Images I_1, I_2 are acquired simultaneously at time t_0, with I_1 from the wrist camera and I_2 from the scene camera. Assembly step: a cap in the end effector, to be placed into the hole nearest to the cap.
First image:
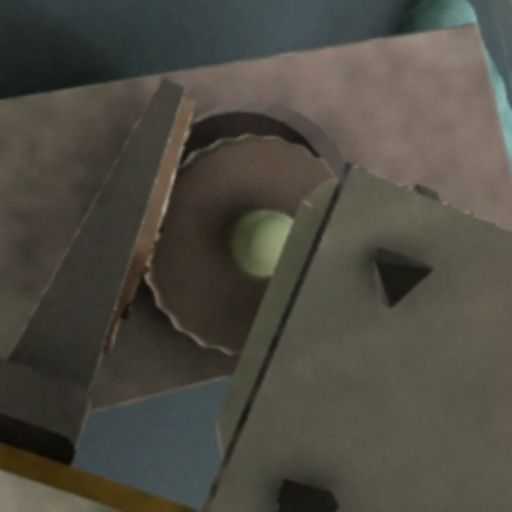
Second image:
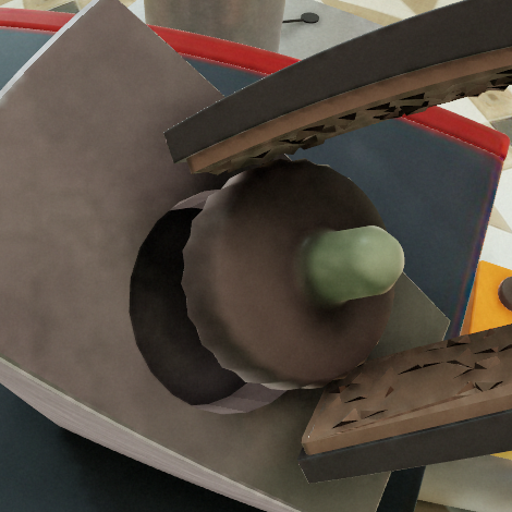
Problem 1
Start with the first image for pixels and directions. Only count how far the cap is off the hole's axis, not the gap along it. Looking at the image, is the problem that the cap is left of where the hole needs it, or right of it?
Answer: It's left of it.
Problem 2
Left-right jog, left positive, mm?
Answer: -1.6 mm
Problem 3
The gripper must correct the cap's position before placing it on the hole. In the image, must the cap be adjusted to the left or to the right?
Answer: To the right
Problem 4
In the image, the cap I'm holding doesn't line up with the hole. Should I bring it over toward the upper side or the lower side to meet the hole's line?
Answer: upper
